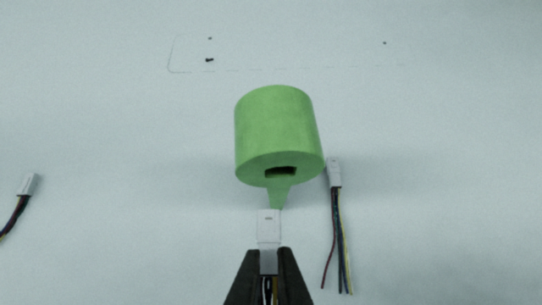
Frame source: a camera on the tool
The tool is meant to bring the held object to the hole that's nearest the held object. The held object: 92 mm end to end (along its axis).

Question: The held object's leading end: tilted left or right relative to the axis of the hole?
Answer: Right
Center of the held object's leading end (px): (268, 210)
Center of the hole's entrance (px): (280, 172)
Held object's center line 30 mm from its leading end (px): (265, 285)
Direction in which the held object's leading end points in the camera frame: [0.04, -0.88, 0.48]
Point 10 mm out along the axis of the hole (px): (282, 190)
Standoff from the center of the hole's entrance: 20 mm
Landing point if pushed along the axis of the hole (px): (265, 171)
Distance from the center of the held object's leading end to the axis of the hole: 8 mm
